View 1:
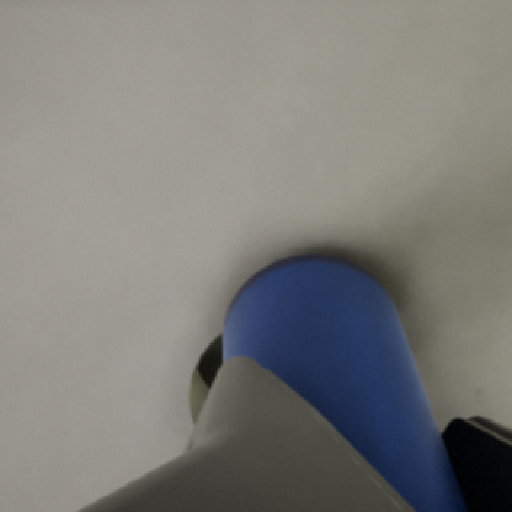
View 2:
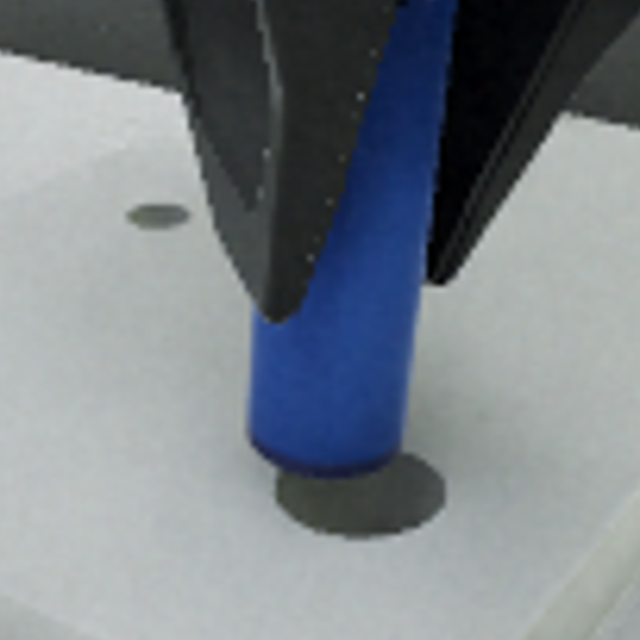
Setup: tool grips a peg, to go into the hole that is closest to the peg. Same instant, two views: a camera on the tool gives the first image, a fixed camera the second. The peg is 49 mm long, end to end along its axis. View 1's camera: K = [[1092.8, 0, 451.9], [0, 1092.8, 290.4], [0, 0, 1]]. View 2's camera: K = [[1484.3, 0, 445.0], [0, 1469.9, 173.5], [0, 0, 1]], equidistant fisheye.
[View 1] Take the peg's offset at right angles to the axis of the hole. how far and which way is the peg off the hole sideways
4 mm right
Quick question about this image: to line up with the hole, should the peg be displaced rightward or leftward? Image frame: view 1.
It should be displaced leftward.
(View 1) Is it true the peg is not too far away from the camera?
Yes
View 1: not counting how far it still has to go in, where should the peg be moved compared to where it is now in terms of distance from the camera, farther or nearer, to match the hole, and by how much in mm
farther, 6 mm
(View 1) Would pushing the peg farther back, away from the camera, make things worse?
No
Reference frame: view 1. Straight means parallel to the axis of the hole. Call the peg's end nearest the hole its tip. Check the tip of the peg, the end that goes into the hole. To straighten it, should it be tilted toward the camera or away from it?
Away from it
